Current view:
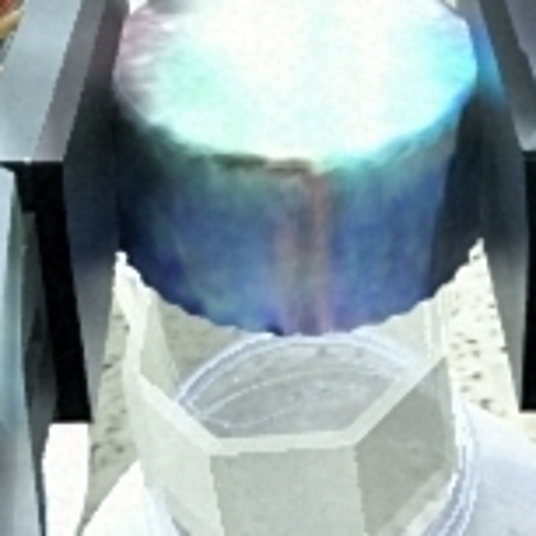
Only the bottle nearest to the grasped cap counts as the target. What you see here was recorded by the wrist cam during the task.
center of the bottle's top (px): (283, 314)
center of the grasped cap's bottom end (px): (295, 199)
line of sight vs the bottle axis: 46°
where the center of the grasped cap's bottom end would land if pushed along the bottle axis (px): (300, 228)
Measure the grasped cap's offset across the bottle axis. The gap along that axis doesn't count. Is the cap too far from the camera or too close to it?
Too far from the camera, by 9.8 mm.
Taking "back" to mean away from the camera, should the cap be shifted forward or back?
forward
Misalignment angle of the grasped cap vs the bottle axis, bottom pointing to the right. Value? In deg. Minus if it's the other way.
-6
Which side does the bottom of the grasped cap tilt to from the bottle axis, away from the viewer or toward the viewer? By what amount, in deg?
1° toward
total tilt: 6°
